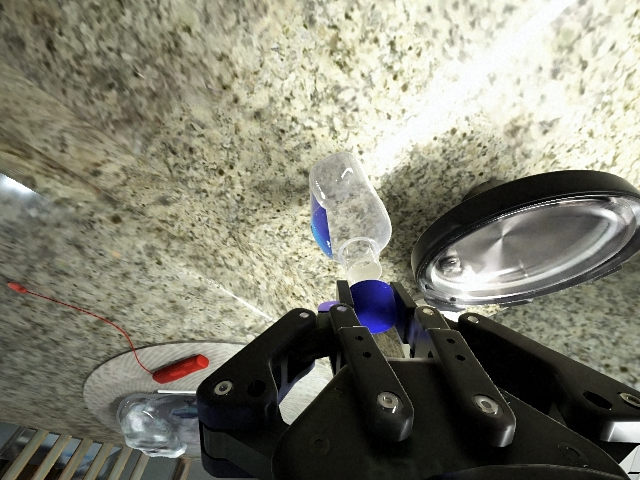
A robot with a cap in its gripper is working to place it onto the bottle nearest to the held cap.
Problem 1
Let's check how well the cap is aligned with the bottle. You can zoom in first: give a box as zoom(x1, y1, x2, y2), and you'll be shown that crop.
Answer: zoom(320, 240, 420, 340)
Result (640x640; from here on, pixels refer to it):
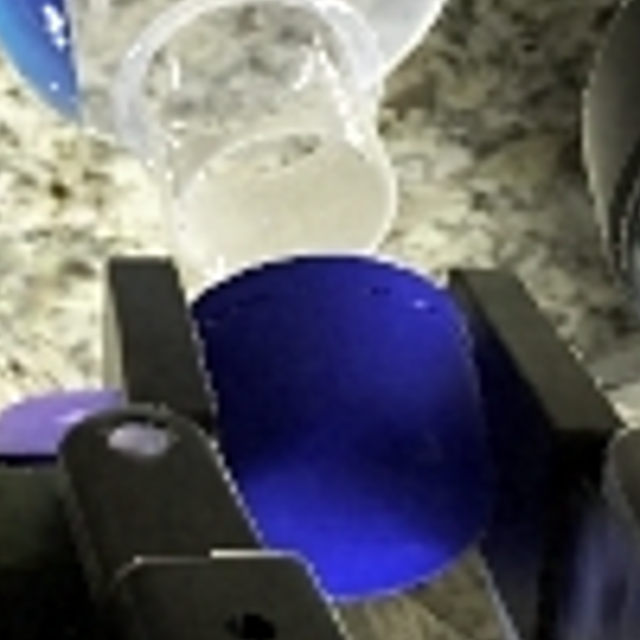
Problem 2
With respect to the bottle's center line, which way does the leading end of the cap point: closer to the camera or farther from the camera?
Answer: closer
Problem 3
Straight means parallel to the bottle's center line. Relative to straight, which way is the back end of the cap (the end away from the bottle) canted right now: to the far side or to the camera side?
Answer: Far side
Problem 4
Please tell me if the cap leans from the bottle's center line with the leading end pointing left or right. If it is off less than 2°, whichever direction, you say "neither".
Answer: right
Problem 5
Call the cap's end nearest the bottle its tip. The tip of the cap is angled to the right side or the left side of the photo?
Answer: It is angled to the right side.
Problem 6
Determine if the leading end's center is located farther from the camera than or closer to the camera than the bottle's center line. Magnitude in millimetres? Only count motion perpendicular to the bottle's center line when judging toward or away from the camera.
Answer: 2 mm farther
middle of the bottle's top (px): (281, 211)
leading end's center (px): (313, 351)
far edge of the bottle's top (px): (303, 291)
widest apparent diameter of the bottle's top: 235 px
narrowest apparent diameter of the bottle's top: 168 px
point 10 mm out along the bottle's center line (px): (300, 278)
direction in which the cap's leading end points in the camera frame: [0.03, -0.64, 0.76]
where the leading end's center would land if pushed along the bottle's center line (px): (279, 226)
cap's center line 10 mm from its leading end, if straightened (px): (335, 431)
